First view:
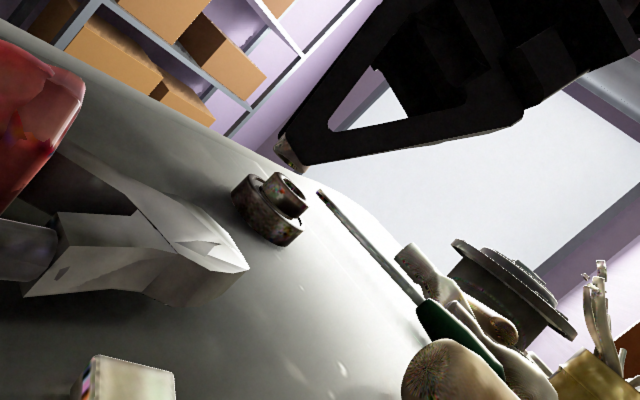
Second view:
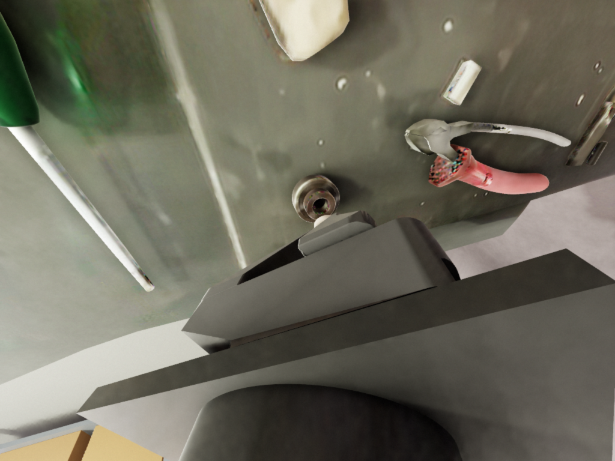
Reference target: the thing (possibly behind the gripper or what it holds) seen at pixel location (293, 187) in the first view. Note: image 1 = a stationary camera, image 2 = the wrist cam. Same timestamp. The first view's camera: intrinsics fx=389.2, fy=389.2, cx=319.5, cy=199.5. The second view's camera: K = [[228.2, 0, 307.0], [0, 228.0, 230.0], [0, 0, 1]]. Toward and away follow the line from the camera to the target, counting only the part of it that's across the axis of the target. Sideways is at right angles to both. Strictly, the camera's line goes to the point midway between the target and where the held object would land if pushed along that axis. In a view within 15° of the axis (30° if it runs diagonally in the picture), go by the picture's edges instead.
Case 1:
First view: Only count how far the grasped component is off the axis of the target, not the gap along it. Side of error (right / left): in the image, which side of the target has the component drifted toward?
Left
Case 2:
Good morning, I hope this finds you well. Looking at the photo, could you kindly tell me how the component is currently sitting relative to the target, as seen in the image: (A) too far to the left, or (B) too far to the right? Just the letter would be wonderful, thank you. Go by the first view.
A
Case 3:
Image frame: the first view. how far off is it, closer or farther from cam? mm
farther, 3 mm
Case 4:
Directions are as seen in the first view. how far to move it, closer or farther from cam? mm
closer, 3 mm
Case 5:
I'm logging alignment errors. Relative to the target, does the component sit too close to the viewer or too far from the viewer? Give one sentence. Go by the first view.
It sits too far from the viewer.
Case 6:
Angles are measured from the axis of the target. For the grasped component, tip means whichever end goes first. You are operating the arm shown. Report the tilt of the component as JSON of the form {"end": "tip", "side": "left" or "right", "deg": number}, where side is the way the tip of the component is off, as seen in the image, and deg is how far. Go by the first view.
{"end": "tip", "side": "right", "deg": 6}
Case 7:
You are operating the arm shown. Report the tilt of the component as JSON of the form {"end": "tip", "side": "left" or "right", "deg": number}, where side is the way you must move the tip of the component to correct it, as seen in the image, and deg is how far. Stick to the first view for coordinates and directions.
{"end": "tip", "side": "left", "deg": 6}
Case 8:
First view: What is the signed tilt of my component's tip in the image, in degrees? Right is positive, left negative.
6°
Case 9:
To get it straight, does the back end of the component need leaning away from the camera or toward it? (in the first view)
Toward the camera
